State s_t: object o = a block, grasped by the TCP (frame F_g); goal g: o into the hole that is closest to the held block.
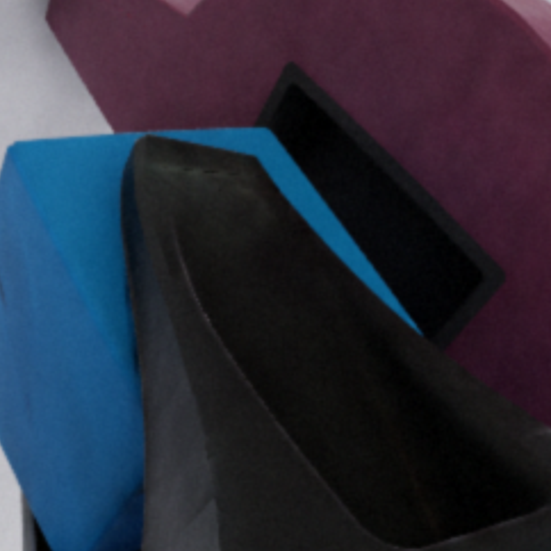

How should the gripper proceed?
Tilt the block's tail end 4° down in the image, pivoting on its leading end. Twist it 4° counterclockwise, as seen from its tail end. Shift the block 5 mm up in the image and 2 mm towards the camera. Then push it straight in.
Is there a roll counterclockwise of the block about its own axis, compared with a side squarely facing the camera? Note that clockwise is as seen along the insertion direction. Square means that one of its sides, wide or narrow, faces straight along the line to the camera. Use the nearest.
yes
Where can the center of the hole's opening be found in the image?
(315, 272)
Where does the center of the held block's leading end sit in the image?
(276, 314)
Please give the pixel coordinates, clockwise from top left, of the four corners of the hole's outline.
(291, 79), (486, 275), (336, 448), (193, 270)
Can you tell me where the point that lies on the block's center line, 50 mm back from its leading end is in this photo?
(31, 380)
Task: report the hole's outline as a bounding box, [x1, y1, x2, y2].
[193, 79, 486, 448]
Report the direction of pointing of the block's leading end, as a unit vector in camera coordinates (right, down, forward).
[0.69, -0.21, 0.69]
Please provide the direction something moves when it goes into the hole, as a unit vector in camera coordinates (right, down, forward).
[0.65, -0.27, 0.71]
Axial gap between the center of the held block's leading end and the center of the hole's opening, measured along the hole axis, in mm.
11 mm
